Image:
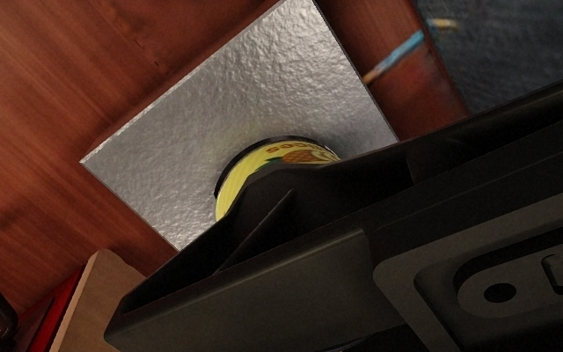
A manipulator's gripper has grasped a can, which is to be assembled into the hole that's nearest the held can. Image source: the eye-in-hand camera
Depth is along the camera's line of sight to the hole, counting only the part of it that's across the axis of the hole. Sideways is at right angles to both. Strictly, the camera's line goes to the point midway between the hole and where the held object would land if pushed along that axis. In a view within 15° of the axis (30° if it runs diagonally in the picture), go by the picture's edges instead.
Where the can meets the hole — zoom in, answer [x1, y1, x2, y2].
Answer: [80, 40, 380, 340]
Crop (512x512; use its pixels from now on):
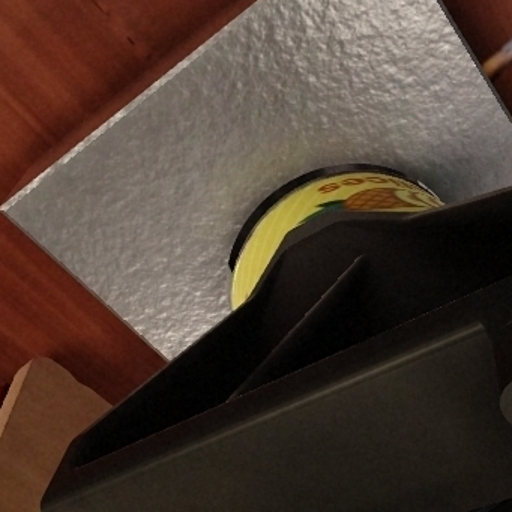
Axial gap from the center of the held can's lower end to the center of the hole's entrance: 6.9 mm
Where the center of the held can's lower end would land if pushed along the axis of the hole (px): (347,276)
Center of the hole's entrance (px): (348,278)
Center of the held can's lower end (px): (353,288)
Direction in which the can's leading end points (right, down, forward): [-0.28, -0.32, 0.91]
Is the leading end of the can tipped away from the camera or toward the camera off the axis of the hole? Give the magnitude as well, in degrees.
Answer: Away, 1.4°
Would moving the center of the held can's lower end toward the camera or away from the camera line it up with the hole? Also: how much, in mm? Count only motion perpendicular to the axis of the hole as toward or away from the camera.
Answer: Away, 0.5 mm
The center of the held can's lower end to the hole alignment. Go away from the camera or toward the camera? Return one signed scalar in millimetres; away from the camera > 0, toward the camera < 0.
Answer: +0.5
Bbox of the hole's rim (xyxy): [226, 163, 462, 378]
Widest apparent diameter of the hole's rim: 241 px
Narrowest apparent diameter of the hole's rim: 209 px
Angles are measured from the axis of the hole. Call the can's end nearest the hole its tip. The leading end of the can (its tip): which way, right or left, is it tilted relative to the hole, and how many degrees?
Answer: Left, 6.1°
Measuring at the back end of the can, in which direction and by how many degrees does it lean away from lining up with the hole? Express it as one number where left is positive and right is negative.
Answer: -6.1°
